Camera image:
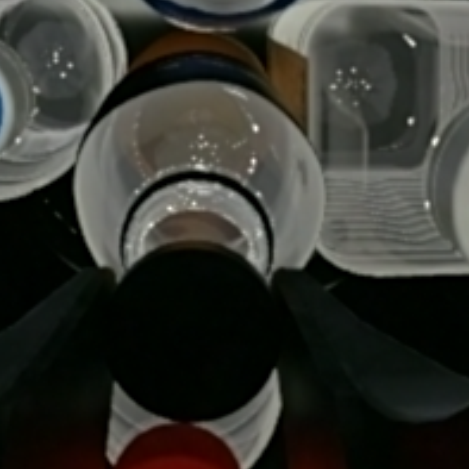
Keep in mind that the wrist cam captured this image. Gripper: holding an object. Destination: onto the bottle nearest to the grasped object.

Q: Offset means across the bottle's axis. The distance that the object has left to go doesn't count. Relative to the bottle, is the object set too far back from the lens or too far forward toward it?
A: Too far back from the lens, 7.5 mm.
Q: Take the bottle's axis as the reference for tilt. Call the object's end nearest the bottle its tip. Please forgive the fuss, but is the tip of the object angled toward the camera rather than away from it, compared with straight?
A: No
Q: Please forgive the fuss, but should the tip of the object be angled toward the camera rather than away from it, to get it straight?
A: Yes
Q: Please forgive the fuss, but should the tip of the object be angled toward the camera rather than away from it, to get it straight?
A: Yes
